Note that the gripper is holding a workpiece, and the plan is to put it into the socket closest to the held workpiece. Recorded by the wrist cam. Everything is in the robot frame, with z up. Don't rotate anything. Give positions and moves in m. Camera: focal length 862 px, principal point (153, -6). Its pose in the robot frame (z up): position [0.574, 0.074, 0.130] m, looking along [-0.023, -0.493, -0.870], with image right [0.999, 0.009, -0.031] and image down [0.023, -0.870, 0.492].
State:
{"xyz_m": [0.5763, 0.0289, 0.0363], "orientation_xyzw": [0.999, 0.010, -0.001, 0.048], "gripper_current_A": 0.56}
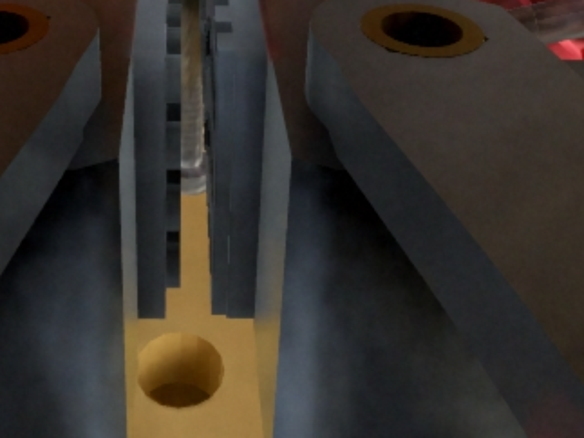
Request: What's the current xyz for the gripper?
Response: [0.5763, 0.0289, 0.0363]

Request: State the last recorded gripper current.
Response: 0.56 A

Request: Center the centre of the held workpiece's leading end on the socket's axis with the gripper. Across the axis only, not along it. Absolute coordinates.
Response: [0.5758, 0.0289, 0.0447]

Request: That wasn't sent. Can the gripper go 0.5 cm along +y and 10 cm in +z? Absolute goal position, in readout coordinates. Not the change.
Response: [0.5763, 0.0339, 0.1363]
